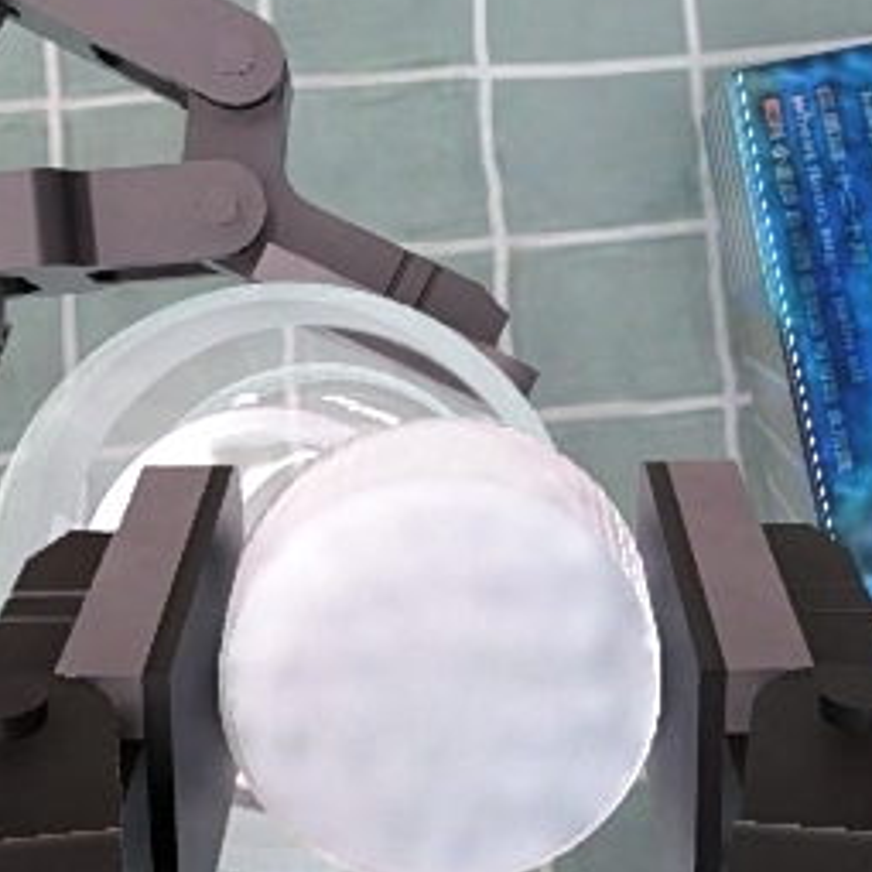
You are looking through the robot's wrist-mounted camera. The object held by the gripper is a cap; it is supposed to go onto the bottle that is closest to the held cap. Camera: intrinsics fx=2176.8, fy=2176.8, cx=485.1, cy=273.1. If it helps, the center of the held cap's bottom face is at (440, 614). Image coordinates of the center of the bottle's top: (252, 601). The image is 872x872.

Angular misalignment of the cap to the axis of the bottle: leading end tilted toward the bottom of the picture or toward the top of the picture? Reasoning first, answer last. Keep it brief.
Leading end at (440, 614)
10 mm back along its center line: (440, 671)
If it were straight, that would be at (441, 620)
The difference has a component of 51.4 px toward the bottom of the picture
At about 14.79 px/mm, that's 51.4 / 14.79 = 3.5 mm
Its back end leans asin(3.5 / 10) = 20° that way, so its leading end points toward the top of the picture
So: up
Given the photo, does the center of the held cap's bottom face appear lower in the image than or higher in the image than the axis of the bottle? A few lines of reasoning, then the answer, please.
Leading end at (440, 614), bottle at (252, 601)
Gap along the axis ≈ 6.3 mm
Pushed straight on, it lands at (439, 611)
Its miss has a component of 9.7 px toward the bottom of the picture
Scale that way ≈ 13.33 px/mm
Offset = 9.7 / 13.33 = 0.7 mm
So: lower
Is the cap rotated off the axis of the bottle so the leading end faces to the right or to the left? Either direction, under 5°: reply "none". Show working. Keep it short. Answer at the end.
Leading end at (440, 614)
10 mm back along its center line: (440, 671)
If it were straight, that would be at (441, 620)
The difference has a component of 1.2 px to the left
At about 14.6 px/mm, that's 1.2 / 14.6 = 0.1 mm
Its back end leans asin(0.1 / 10) = 1° that way, so its leading end points to the right
So: none
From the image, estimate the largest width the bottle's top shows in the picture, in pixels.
349 px
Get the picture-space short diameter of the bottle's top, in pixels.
342 px
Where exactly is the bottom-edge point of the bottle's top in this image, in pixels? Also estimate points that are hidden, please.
(250, 778)
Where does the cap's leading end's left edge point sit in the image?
(230, 614)
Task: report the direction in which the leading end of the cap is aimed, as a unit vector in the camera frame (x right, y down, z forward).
[-0.02, -0.24, 0.97]
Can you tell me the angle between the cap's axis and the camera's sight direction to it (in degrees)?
23°
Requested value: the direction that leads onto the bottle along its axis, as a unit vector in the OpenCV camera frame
[-0.03, 0.11, 0.99]
